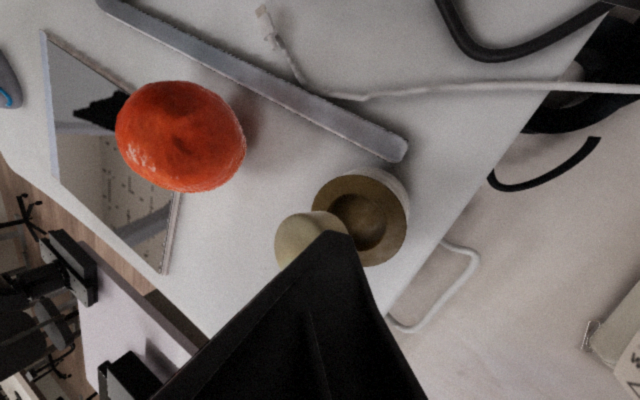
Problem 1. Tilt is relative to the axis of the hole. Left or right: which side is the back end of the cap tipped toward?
Left

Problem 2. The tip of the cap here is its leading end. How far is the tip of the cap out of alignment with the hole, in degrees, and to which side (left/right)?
11 degrees, right

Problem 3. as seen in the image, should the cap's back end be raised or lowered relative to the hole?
it should be lowered.

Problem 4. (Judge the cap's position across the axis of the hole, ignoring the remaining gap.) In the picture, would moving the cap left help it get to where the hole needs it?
No

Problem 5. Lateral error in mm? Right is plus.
-7.1 mm
